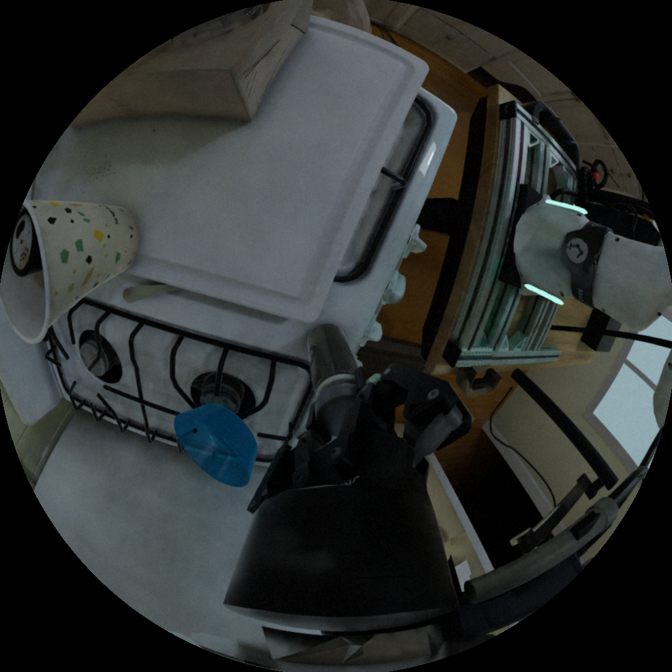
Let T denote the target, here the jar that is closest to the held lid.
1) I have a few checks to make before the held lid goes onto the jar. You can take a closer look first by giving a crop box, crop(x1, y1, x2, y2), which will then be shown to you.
crop(270, 360, 380, 470)
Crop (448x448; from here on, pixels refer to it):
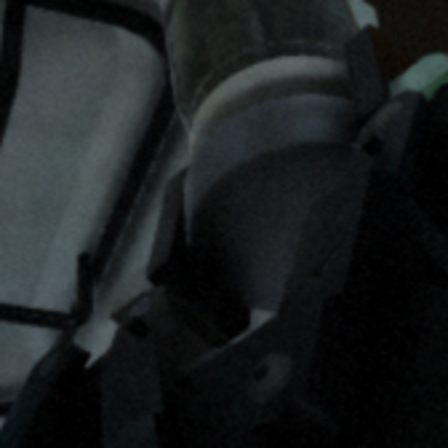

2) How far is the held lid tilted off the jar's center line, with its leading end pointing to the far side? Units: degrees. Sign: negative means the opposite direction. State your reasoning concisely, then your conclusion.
If it were straight, the held lid would be seen about 47° from end-on
It's seen about 42° from end-on
Its tail end leans 47 - 42 = 5° to the near side, so its leading end points to the far side
=> +5

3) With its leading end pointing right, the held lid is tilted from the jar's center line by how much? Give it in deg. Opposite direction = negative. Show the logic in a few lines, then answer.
Leading end at [299, 185]
10 mm back along its center line: [306, 221]
If it were straight, that would be at [310, 223]
The difference has a component of 2.4 px left
At about 5.52 px/mm, that's 2.4 / 5.52 = 0.4 mm
Its tail end leans asin(0.4 / 10) = 2° that way, so its leading end points right
=> +2

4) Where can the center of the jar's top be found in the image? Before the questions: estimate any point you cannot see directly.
[292, 150]

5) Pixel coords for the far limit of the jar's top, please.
[309, 213]

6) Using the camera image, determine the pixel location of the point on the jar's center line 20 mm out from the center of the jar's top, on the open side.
[313, 224]

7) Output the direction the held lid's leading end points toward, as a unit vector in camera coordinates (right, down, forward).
[-0.11, -0.41, 0.91]

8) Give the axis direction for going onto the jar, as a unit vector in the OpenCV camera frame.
[-0.17, -0.48, 0.86]

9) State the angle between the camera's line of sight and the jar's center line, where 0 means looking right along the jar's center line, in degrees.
45

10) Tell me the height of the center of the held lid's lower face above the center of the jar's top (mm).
9.5

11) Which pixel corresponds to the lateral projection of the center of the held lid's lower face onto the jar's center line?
[301, 184]

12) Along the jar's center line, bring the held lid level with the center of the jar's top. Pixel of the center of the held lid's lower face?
[289, 151]

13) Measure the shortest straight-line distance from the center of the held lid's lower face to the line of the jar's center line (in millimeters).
0.5

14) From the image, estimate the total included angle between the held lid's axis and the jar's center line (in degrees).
6
